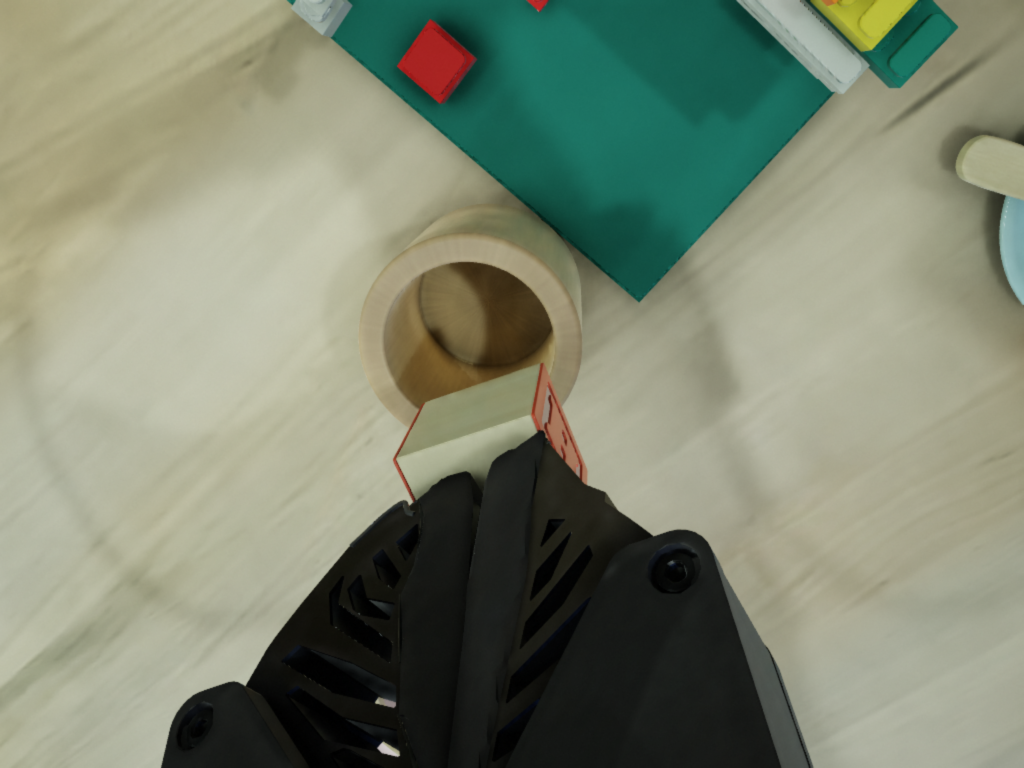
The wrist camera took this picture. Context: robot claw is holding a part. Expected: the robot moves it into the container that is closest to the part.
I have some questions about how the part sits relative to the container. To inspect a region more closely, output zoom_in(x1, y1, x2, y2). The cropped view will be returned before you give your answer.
zoom_in(300, 250, 720, 670)
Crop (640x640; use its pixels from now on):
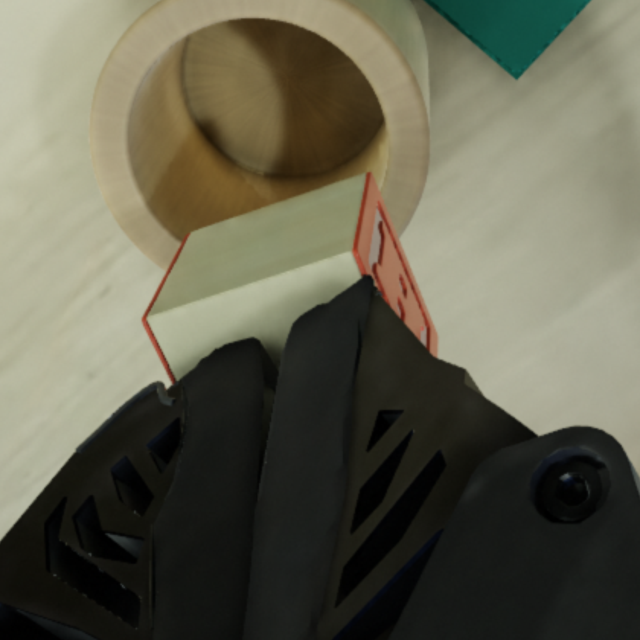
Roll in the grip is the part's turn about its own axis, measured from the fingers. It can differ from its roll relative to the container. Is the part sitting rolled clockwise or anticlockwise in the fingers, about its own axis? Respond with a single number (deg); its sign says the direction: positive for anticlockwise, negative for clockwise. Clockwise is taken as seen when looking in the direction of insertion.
-4
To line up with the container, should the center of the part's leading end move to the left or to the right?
left
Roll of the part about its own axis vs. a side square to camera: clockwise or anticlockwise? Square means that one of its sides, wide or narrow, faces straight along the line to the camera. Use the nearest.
anticlockwise
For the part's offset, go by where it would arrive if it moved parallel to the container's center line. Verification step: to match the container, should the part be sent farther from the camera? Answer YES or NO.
NO
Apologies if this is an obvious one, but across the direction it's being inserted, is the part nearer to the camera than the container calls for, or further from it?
further
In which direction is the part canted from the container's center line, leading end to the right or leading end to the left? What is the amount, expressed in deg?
right, 1 deg
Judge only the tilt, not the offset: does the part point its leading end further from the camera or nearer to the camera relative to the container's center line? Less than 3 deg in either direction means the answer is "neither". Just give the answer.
neither
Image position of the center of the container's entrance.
(257, 148)
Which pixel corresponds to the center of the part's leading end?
(313, 284)
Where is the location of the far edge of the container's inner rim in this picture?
(224, 263)
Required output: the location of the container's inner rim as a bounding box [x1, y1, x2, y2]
[127, 18, 388, 268]
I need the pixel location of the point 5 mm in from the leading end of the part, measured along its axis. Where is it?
(309, 299)
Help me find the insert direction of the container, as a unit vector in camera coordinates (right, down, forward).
[0.08, -0.35, 0.93]
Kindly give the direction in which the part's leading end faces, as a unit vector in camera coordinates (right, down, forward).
[0.10, -0.37, 0.92]
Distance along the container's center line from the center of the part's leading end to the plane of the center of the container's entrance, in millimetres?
24.7 mm
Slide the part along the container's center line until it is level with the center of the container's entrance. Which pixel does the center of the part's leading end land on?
(325, 225)
